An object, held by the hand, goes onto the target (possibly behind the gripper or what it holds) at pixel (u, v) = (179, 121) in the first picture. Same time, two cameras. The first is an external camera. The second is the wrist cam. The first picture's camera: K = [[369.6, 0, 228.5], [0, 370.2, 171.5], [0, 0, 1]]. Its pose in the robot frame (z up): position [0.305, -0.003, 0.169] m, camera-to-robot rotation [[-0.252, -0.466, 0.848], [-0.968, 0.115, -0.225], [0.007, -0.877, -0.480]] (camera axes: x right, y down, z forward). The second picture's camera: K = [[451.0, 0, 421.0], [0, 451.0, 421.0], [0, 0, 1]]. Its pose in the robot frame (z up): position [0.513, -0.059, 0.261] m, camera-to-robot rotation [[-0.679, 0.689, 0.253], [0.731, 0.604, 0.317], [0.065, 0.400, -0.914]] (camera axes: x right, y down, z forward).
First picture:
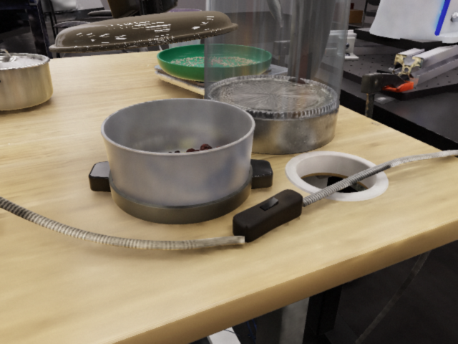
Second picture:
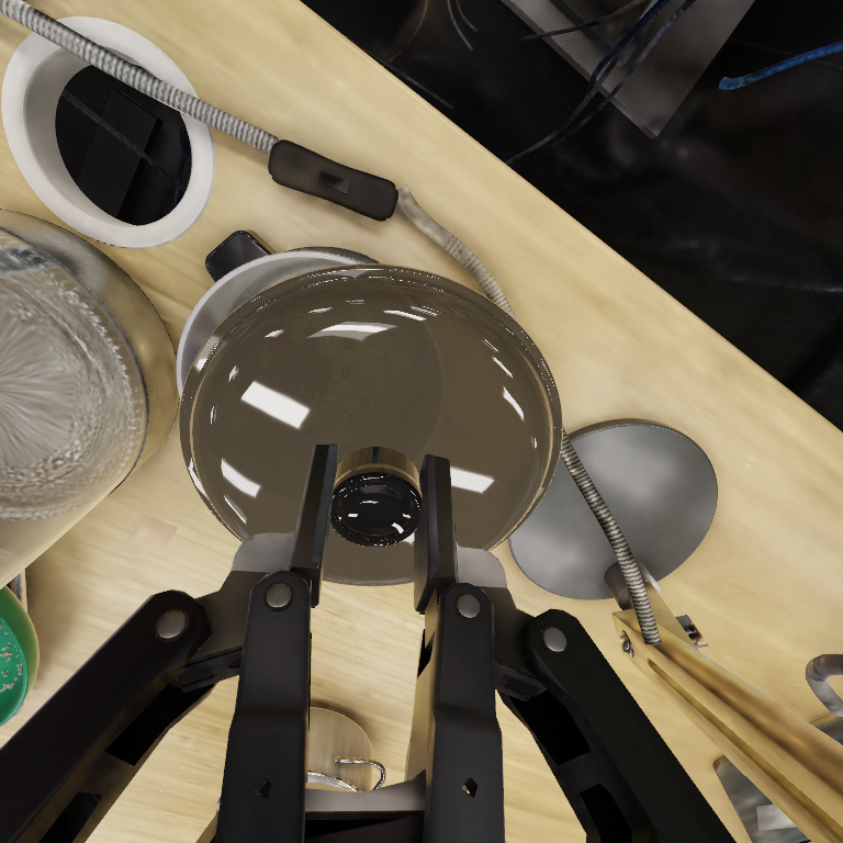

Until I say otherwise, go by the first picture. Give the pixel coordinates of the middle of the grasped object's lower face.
(147, 39)
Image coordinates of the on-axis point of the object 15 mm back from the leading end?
(143, 14)
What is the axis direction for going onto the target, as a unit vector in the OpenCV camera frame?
[-0.01, 0.88, 0.48]
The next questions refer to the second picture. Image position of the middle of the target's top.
(315, 393)
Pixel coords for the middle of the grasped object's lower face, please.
(377, 453)
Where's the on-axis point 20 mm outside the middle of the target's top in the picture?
(308, 409)
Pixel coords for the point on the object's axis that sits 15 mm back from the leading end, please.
(376, 482)
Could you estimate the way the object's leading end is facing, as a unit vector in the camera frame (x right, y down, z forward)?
[-0.07, -0.51, 0.86]
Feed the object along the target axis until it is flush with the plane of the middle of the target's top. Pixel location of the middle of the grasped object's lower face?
(381, 386)
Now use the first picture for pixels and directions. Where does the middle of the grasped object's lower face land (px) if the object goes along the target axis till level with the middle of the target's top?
(156, 133)
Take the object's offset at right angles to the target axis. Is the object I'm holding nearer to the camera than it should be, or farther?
It's nearer than it should be.
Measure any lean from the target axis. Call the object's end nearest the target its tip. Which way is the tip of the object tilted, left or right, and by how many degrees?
Right, 5 degrees
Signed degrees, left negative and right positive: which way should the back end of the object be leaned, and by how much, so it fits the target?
+5°
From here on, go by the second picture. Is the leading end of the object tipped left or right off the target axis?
left
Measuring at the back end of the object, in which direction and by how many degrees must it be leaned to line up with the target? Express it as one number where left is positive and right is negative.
+2°
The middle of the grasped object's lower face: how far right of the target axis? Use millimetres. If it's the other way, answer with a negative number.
28.4
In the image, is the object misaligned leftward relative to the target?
No
